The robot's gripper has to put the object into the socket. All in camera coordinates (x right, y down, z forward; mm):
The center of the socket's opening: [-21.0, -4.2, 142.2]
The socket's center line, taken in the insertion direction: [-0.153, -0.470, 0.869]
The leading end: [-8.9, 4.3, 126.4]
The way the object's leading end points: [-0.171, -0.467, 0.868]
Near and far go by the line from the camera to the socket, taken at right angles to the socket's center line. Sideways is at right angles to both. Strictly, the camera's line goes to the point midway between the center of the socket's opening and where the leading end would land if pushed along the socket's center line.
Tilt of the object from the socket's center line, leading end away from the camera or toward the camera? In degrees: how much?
Away, 0.1 degrees
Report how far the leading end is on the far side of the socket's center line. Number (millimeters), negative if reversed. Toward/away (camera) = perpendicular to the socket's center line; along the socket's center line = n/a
0.5
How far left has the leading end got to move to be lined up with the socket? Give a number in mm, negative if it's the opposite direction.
9.3
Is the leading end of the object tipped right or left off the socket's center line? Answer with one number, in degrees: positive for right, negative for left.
-1.0
